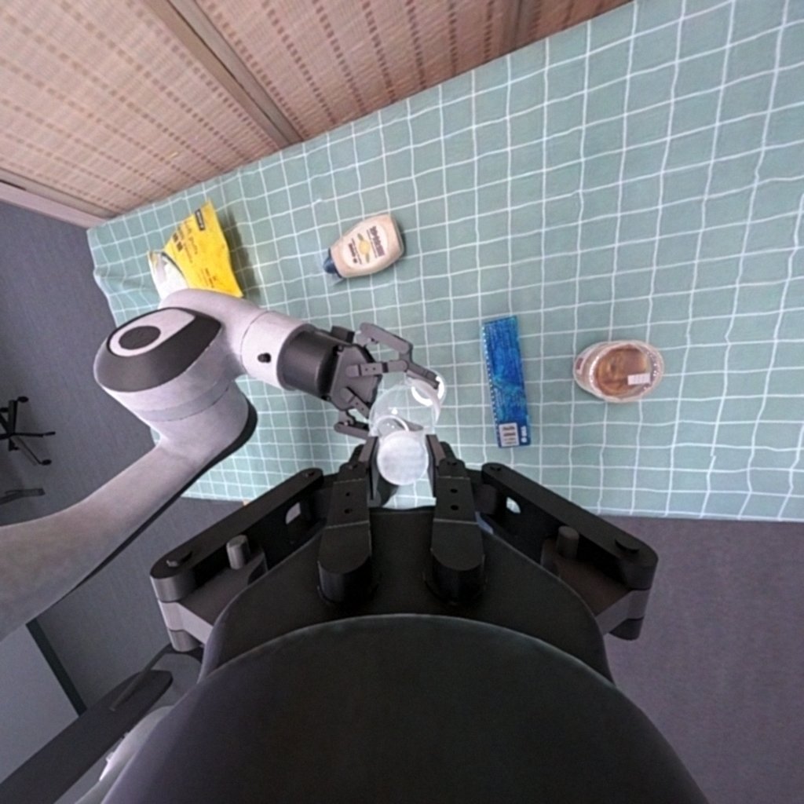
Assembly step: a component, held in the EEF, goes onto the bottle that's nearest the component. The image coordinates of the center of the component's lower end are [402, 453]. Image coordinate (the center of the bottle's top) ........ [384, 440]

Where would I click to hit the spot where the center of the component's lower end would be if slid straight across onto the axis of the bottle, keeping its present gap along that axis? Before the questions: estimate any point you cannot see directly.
[375, 451]
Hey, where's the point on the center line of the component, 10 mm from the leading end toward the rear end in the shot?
[402, 459]
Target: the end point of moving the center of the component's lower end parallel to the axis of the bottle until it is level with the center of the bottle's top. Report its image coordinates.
[409, 441]
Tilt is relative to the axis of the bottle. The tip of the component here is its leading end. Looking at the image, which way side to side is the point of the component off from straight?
Left
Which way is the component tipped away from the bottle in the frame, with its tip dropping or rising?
dropping
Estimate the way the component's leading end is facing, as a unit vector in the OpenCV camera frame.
[-0.01, -0.15, 0.99]
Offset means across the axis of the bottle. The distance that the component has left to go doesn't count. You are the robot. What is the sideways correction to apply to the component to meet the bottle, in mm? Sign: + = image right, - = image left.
-18 mm
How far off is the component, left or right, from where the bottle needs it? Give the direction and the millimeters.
18 mm right
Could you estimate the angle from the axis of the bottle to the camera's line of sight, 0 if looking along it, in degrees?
29
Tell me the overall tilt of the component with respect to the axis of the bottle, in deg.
16
